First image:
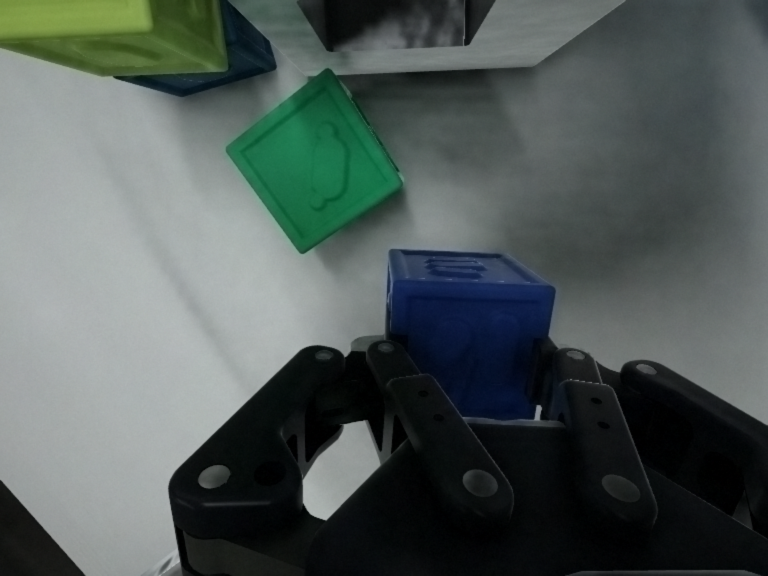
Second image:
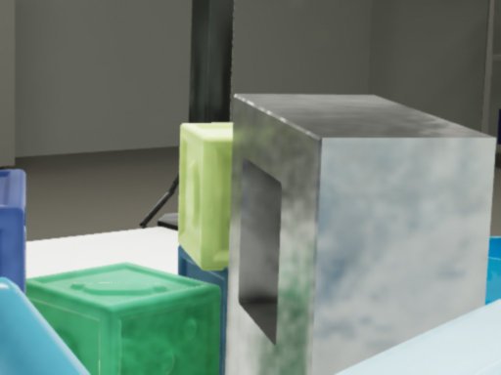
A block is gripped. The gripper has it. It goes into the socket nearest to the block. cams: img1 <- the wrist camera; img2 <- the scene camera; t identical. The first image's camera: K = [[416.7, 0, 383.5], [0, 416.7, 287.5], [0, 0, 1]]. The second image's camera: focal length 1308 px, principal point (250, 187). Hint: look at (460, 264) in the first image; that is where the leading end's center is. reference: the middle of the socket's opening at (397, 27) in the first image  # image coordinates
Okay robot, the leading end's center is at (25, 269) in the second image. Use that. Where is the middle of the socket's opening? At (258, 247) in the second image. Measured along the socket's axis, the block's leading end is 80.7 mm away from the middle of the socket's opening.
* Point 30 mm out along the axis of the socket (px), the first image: (399, 124)
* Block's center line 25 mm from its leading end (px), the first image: (454, 325)
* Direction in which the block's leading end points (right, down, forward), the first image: [0.05, -0.96, -0.29]
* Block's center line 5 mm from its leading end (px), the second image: (9, 269)
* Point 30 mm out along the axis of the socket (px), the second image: (172, 248)
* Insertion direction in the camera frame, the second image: [0.97, -0.01, 0.24]
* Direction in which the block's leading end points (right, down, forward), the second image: [0.99, 0.00, 0.16]
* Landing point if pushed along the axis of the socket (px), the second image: (274, 263)
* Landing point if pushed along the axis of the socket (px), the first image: (465, 24)

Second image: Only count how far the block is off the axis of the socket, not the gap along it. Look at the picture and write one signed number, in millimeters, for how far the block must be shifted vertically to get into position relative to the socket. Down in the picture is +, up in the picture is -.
-5.8 mm

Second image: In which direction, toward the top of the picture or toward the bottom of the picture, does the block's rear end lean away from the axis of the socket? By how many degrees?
1° up

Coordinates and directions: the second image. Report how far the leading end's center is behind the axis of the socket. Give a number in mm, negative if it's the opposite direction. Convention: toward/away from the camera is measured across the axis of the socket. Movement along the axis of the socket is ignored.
-21.3

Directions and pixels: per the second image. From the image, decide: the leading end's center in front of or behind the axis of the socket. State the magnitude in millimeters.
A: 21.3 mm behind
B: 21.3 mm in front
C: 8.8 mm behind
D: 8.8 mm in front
B

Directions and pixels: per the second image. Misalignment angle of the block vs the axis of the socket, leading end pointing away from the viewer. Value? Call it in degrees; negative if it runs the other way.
-5

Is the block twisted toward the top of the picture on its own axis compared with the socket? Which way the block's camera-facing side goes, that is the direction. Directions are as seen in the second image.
No

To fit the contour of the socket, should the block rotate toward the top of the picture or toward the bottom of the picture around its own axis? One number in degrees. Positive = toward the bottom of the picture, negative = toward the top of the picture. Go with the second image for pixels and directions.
-3
